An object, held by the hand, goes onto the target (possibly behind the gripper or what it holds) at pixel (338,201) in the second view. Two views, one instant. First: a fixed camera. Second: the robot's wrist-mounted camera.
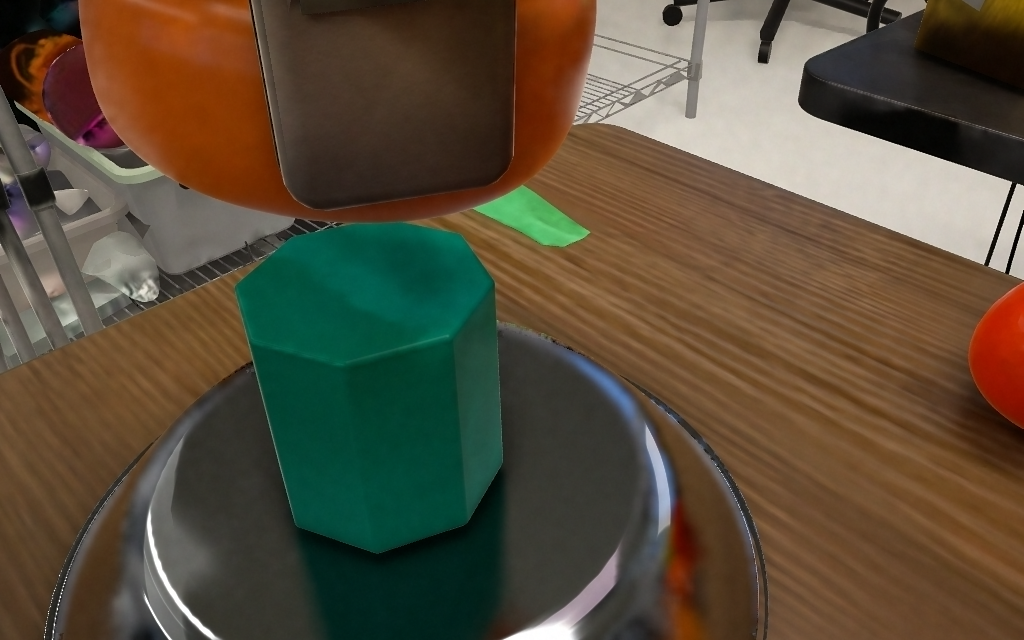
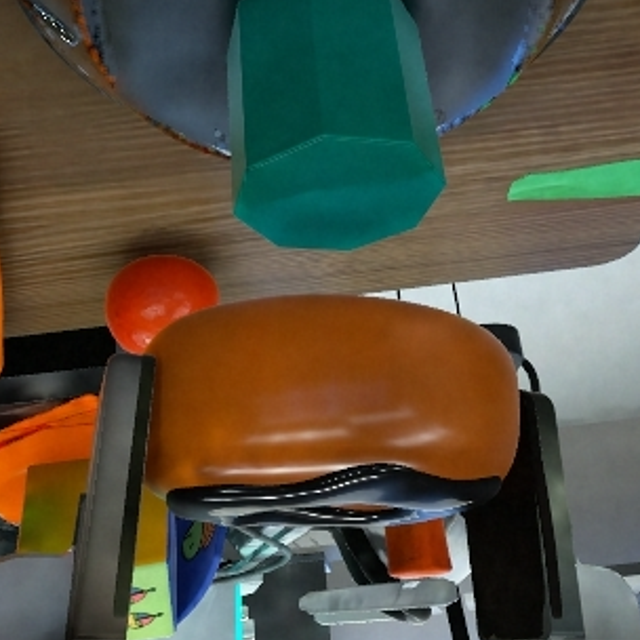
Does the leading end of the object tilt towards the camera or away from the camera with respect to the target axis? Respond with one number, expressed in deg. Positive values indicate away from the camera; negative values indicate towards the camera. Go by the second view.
-4
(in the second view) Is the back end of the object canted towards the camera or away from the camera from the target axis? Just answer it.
Away
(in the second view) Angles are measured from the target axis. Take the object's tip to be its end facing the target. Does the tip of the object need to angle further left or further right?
Further left
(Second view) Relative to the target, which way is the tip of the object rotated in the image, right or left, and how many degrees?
Right, 6 degrees
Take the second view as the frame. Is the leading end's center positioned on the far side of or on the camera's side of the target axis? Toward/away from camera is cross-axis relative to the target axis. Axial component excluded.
Camera's side
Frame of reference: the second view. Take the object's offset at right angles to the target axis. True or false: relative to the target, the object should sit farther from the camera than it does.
True
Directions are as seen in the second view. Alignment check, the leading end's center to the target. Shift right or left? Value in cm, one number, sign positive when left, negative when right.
-0.45
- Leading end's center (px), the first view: [350, 118]
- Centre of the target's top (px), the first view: [364, 282]
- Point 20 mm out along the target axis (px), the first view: [346, 163]
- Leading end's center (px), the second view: [327, 344]
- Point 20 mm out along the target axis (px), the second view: [348, 298]
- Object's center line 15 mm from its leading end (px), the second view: [325, 433]
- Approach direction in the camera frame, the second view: [-0.08, -0.90, 0.43]
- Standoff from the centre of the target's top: 2.84 cm
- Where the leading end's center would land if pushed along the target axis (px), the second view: [313, 202]
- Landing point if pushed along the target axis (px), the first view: [375, 296]
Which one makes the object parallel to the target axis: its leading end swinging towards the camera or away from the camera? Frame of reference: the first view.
Towards
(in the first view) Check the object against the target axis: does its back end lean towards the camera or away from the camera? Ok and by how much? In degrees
4° towards
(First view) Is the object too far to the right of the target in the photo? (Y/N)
Y
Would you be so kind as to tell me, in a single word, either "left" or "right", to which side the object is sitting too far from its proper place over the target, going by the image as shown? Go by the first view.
right
